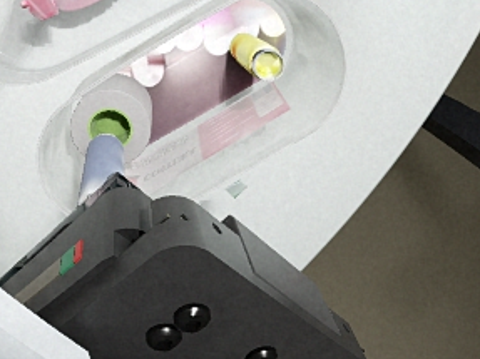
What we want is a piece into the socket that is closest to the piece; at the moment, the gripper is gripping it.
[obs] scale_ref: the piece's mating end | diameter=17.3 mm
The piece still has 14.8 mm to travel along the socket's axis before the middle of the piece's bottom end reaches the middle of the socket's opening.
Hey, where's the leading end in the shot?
x=105, y=147
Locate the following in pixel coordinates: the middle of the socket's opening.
x=110, y=129
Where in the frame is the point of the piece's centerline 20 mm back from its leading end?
x=103, y=164
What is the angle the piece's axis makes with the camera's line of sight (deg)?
23 degrees
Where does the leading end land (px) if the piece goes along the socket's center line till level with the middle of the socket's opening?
x=109, y=135
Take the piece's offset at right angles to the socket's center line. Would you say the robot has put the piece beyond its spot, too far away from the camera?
Yes
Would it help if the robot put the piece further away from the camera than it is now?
No
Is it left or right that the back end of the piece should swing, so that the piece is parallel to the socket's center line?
Left
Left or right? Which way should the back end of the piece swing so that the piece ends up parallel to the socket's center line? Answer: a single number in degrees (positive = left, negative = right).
4
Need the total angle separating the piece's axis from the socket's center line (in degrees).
4 degrees
